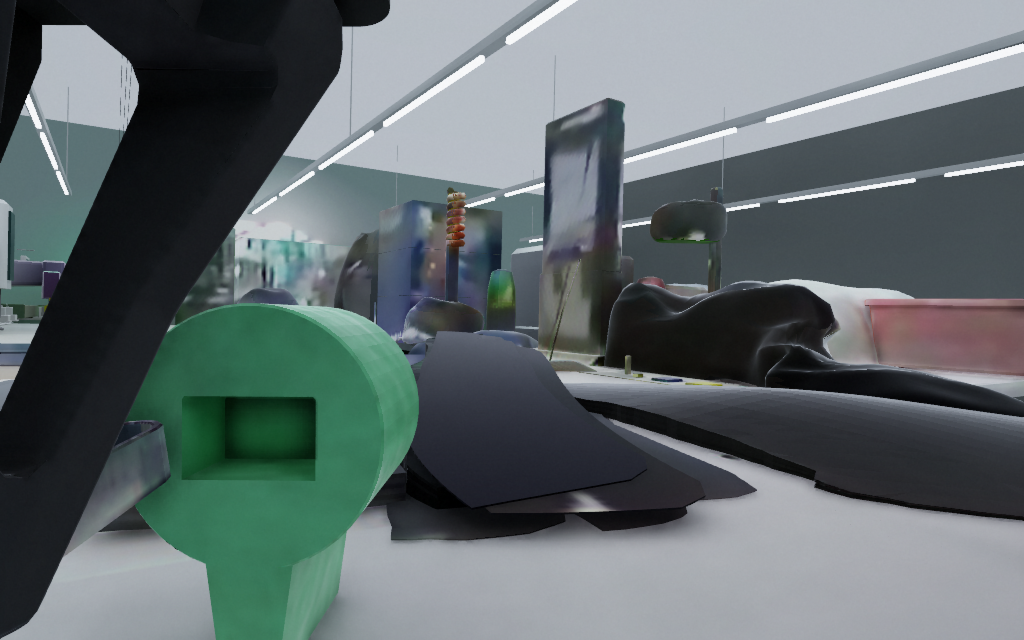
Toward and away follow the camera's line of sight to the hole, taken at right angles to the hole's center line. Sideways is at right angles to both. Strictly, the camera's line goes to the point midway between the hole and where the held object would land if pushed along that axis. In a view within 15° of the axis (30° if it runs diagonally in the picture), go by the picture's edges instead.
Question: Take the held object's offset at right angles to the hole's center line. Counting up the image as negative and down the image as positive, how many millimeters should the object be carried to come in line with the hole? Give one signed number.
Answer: +5.3 mm
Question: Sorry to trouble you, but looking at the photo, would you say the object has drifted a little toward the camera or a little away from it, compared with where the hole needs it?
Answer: away
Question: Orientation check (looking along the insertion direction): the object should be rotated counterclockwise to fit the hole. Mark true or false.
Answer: False
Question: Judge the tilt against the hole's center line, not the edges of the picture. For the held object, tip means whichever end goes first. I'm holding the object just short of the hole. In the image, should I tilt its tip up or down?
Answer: Down
